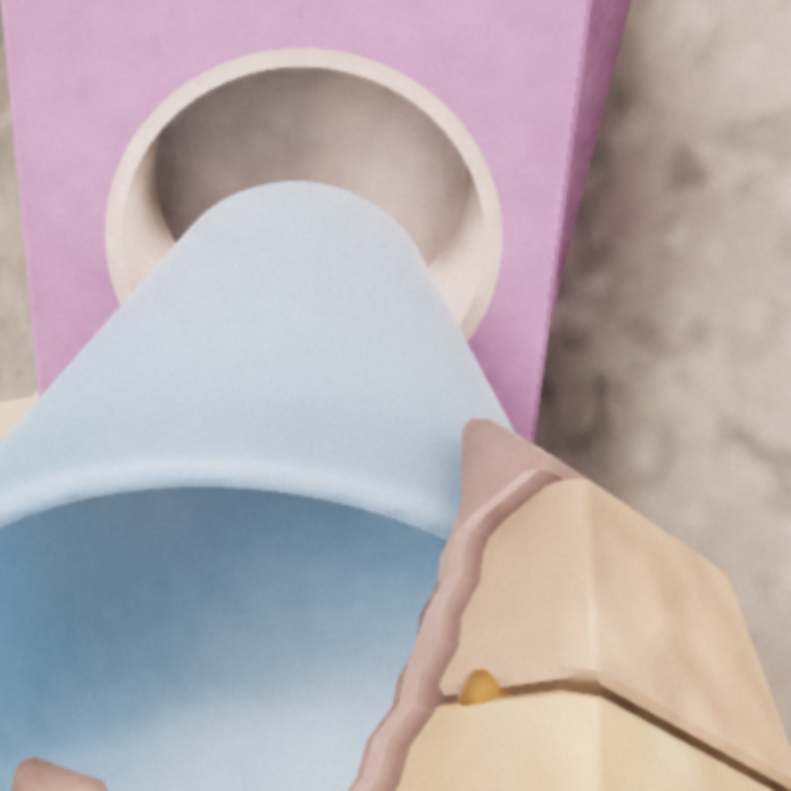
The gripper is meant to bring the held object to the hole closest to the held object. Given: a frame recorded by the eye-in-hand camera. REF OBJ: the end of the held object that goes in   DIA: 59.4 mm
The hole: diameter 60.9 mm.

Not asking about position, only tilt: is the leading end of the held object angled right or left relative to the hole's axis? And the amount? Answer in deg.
1° right
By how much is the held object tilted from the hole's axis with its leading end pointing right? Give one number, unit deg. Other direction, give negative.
1
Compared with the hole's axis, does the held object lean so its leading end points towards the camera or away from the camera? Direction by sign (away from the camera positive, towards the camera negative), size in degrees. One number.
-9
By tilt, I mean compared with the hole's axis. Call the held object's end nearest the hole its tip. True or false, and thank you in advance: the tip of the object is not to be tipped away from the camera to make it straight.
False
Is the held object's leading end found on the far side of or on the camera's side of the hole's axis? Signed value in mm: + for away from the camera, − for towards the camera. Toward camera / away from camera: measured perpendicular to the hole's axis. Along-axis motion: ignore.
5.1
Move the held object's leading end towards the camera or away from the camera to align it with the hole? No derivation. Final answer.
Towards
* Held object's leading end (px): (299, 289)
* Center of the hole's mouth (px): (301, 249)
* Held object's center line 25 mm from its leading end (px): (287, 380)
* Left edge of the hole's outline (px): (121, 230)
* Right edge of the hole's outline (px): (482, 269)
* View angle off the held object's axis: 33°
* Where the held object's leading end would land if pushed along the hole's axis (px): (300, 277)
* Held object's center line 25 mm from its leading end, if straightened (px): (291, 357)
